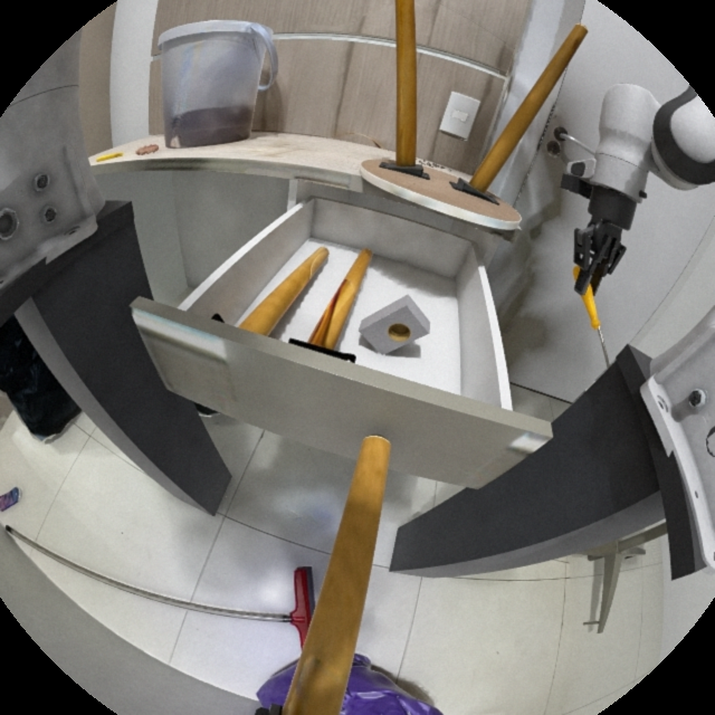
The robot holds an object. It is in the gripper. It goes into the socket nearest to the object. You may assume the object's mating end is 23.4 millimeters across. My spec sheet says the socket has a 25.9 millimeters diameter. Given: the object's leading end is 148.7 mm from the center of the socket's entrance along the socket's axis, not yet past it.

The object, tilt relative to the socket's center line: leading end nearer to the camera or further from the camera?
Further

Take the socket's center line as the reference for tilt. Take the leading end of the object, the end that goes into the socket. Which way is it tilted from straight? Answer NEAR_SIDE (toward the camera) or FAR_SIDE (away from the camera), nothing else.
FAR_SIDE

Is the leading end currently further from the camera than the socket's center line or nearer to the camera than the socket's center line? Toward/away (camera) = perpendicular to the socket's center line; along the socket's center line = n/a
Nearer

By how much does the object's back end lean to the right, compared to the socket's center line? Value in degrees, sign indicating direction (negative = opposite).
1

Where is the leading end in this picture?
[377, 438]

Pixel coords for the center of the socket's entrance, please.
[399, 332]

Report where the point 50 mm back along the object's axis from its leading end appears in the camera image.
[366, 493]

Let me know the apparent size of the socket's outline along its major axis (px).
22 px

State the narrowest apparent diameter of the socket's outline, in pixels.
17 px

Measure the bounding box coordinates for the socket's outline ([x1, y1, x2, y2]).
[388, 323, 410, 340]

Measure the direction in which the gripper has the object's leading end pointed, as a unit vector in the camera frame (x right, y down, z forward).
[0.19, -0.63, 0.75]

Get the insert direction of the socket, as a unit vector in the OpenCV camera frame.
[0.22, -0.70, 0.68]

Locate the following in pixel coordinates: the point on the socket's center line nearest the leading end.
[376, 445]

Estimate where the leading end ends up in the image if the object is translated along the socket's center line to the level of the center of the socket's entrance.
[400, 324]

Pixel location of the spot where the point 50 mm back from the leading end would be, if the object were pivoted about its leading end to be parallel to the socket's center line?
[364, 496]
